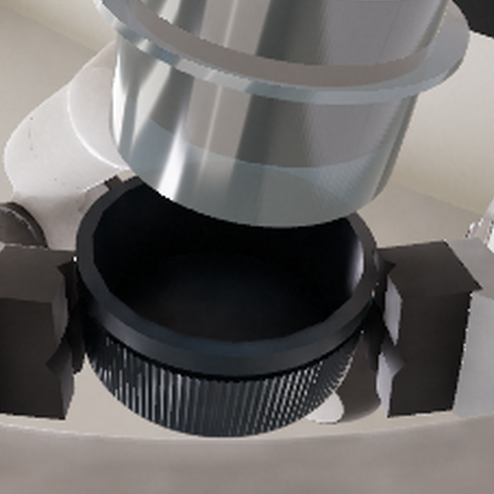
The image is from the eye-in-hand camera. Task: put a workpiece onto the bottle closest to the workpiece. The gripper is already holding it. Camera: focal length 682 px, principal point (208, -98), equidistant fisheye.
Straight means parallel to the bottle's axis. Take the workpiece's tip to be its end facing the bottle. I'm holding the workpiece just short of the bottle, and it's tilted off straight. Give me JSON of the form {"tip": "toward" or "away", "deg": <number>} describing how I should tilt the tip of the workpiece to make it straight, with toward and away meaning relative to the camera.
{"tip": "toward", "deg": 3}
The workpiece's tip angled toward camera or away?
away
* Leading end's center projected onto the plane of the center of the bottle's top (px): (256, 125)
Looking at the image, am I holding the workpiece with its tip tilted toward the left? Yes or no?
Yes
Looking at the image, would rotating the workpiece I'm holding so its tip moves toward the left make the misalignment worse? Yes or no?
Yes
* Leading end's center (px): (228, 242)
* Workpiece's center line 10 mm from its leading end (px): (222, 295)
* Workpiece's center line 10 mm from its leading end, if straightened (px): (216, 291)
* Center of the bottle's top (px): (253, 128)
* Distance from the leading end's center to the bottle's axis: 0.6 mm
